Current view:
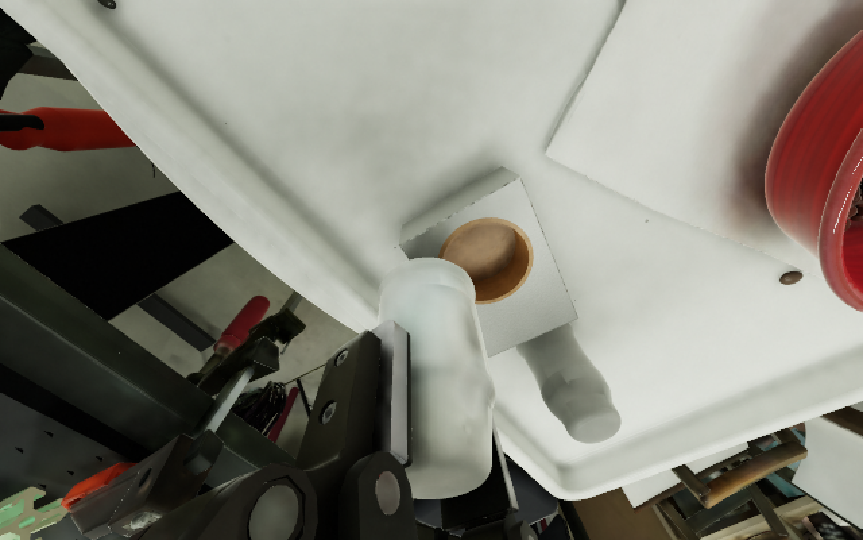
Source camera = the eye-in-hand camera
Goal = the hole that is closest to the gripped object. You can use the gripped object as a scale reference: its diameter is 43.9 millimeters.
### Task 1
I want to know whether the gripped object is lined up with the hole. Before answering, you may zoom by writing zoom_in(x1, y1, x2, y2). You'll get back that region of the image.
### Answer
zoom_in(270, 90, 720, 540)
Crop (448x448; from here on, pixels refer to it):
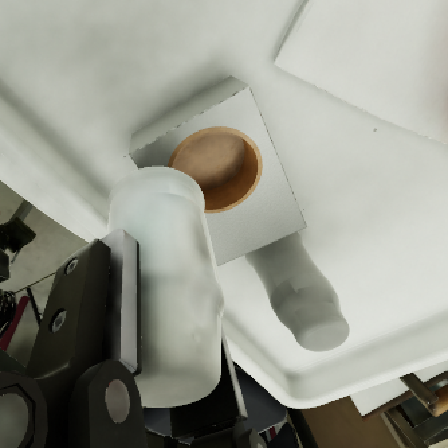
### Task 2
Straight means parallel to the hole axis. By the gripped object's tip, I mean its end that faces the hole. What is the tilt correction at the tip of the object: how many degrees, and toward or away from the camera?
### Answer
7° away from the camera
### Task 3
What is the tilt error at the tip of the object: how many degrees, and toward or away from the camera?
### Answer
7° toward the camera
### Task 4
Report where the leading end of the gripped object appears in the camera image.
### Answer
(156, 205)
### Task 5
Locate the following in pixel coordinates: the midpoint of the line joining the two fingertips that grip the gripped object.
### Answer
(154, 274)
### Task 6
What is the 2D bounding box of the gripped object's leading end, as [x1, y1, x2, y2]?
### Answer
[107, 165, 203, 238]
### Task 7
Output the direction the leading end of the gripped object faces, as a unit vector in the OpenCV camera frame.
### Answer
[-0.05, -0.57, 0.82]
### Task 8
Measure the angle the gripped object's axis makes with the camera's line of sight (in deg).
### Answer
40°
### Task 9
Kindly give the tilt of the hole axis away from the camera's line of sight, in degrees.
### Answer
29°
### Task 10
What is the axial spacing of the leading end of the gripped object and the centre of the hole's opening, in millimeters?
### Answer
19.1 mm
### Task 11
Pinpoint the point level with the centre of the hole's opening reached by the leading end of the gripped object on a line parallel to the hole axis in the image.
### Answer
(155, 185)
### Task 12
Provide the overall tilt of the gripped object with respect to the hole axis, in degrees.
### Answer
7°
